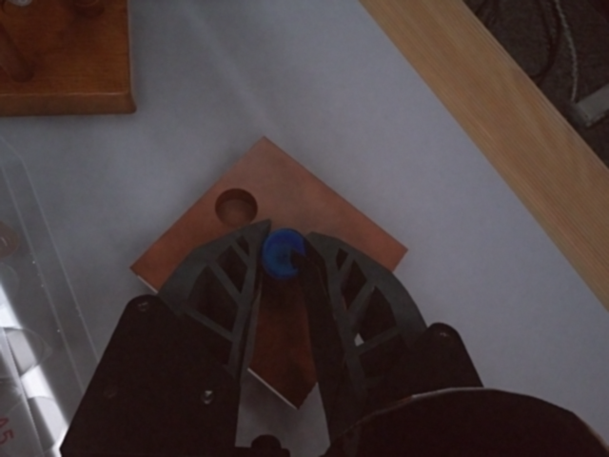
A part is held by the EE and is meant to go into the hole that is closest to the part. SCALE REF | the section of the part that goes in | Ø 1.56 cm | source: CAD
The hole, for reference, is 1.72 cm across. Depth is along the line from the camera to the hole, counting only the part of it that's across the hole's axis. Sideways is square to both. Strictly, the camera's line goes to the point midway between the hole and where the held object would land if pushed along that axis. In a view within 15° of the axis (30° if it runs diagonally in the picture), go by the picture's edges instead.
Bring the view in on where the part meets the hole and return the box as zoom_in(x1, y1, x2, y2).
zoom_in(220, 210, 340, 330)
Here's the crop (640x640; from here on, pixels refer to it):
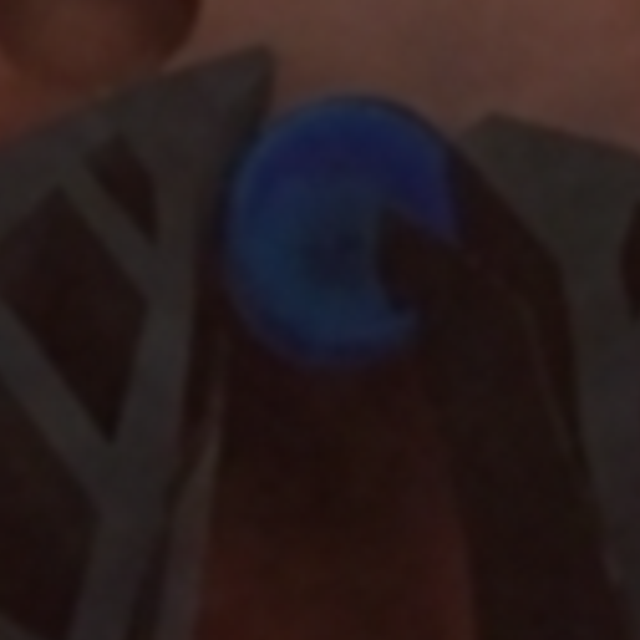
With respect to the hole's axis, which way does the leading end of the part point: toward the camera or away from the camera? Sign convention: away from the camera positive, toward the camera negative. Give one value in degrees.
-1
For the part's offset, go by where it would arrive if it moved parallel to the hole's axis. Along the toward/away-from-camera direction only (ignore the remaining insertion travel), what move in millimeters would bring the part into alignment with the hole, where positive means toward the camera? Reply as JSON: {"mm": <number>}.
{"mm": -8.4}
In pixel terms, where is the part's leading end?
(316, 292)
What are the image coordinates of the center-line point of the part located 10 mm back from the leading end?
(334, 256)
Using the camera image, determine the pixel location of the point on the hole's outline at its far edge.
(408, 108)
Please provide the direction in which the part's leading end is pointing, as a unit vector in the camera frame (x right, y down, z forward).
[-0.19, 0.33, 0.92]
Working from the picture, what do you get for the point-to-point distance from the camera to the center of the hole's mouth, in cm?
15.8 cm
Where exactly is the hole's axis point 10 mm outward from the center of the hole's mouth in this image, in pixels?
(380, 164)
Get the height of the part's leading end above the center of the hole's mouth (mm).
2.3
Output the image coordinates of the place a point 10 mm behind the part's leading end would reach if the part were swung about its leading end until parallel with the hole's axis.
(333, 257)
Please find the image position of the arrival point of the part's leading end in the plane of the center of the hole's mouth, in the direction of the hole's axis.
(312, 299)
